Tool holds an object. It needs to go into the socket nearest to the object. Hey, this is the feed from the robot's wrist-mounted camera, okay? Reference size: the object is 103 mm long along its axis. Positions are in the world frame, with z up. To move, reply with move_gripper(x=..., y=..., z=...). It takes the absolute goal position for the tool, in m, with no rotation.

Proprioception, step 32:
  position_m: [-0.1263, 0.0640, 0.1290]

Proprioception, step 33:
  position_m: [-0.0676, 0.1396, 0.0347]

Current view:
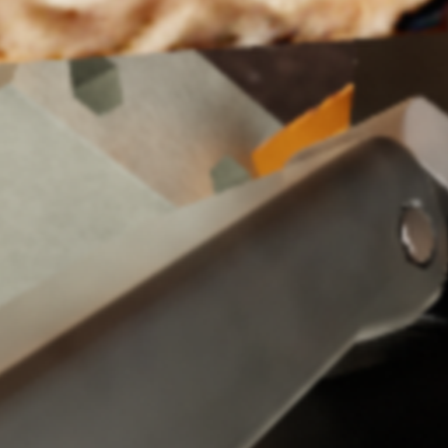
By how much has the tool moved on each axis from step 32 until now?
[0.0587, 0.0756, -0.0943]
